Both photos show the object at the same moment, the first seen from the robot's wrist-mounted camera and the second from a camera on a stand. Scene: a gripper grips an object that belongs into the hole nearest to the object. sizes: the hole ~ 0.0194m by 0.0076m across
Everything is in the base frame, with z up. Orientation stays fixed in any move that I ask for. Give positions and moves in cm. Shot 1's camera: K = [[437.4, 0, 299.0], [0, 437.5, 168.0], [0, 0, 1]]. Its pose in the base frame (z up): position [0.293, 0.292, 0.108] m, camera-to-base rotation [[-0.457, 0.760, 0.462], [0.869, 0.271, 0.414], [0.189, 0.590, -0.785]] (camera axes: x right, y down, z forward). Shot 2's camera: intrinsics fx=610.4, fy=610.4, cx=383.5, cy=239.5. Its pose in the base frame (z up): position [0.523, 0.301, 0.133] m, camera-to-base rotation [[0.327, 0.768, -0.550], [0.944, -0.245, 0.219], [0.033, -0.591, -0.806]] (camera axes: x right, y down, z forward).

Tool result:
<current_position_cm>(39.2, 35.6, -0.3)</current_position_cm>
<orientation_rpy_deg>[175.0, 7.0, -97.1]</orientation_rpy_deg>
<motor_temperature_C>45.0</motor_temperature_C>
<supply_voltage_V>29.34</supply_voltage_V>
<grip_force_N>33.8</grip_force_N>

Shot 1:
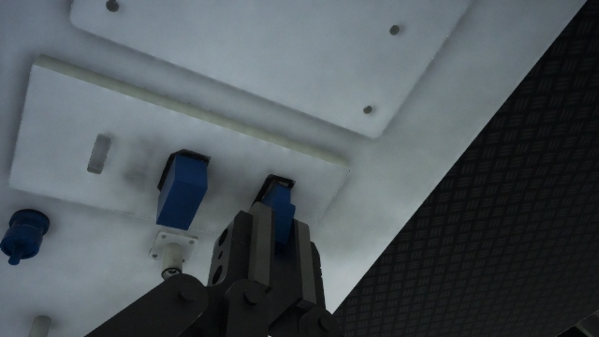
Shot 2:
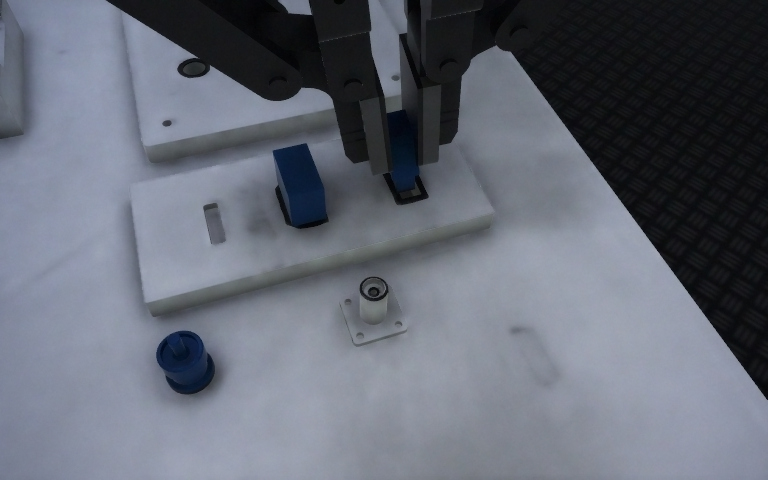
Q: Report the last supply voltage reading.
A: 29.34 V
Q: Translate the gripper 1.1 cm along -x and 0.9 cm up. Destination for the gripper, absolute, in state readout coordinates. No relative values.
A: (38.1, 35.6, 0.6)
